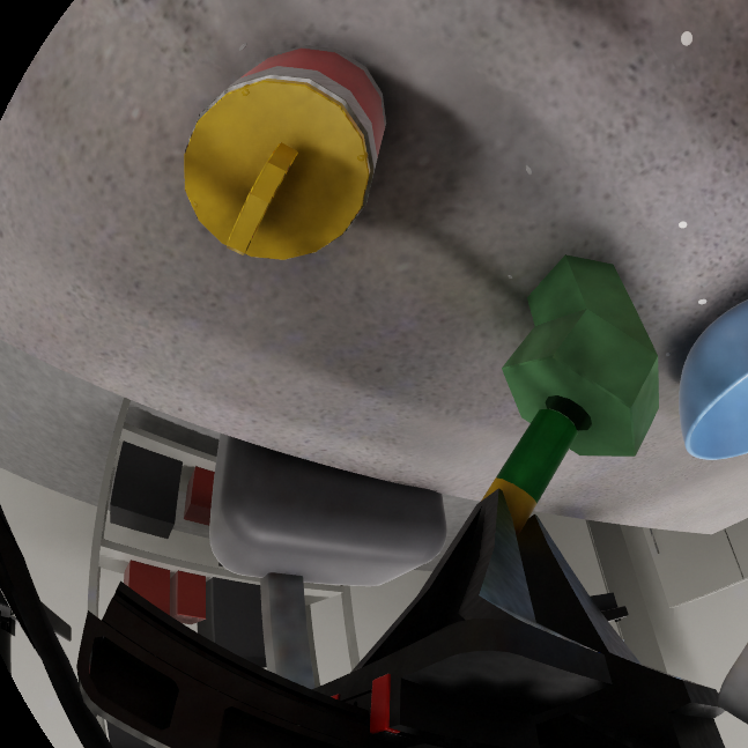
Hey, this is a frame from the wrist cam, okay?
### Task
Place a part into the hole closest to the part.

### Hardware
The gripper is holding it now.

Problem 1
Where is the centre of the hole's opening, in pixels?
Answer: (568,413)
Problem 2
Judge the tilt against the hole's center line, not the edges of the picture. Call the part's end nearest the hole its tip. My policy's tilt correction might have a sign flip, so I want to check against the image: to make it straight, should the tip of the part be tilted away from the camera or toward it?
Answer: The tip should be tilted away from the camera.
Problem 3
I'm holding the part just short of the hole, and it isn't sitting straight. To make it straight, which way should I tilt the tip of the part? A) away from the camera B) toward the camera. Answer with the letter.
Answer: A
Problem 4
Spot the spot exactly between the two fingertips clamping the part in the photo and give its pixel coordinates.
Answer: (504,513)
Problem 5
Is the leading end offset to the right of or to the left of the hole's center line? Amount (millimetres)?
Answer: left, 1.5 mm
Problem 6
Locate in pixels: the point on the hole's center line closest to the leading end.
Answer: (562,423)
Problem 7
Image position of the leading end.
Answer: (558,421)
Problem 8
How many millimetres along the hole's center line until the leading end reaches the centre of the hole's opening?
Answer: 4.9 mm
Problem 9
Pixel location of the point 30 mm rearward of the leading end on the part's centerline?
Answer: (516,489)
